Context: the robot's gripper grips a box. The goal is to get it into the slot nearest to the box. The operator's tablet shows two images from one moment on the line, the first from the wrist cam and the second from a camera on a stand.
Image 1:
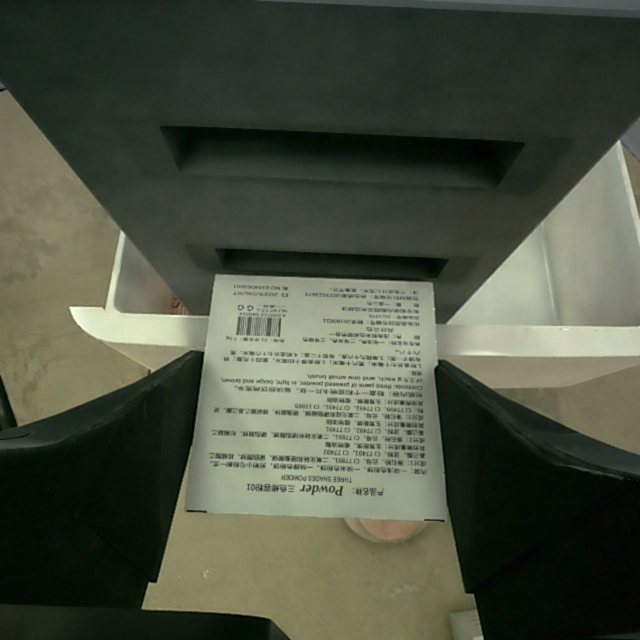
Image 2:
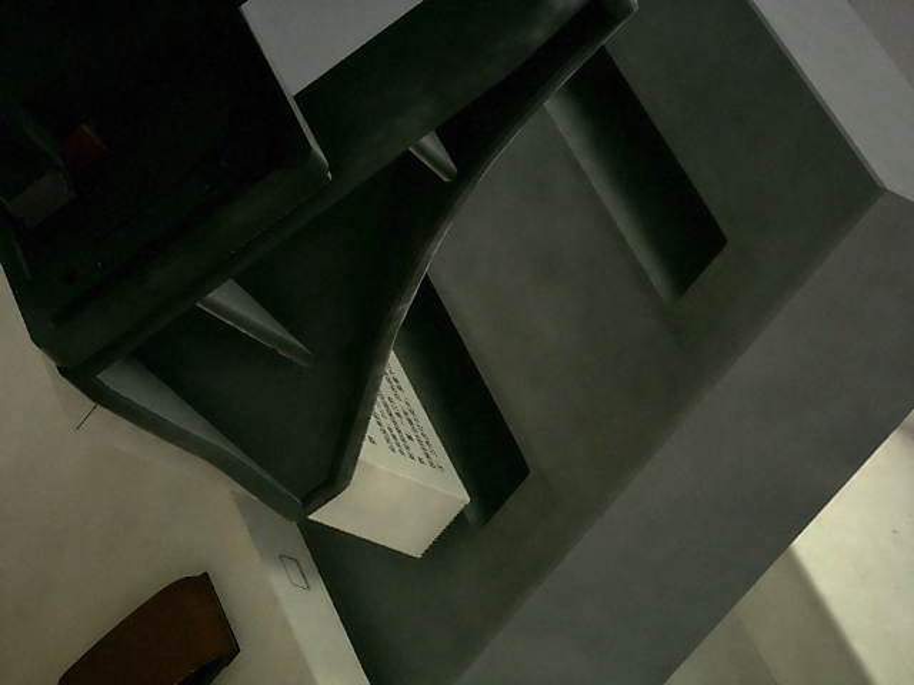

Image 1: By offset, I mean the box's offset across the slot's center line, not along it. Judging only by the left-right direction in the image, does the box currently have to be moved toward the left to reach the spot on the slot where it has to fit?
No
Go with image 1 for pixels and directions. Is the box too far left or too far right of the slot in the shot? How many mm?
Left, 2 mm
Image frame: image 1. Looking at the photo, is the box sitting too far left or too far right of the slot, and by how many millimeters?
Too far left, 2 mm
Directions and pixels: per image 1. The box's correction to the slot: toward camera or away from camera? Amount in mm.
Toward camera, 11 mm.
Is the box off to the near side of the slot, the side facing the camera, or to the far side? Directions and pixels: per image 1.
far
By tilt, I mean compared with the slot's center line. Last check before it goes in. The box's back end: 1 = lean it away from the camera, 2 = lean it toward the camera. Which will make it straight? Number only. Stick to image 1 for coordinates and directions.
1
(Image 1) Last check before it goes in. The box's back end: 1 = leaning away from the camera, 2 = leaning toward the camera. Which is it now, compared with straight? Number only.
2
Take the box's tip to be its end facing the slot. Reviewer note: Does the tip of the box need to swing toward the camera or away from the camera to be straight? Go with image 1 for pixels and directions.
The tip needs to swing 2° toward the camera.
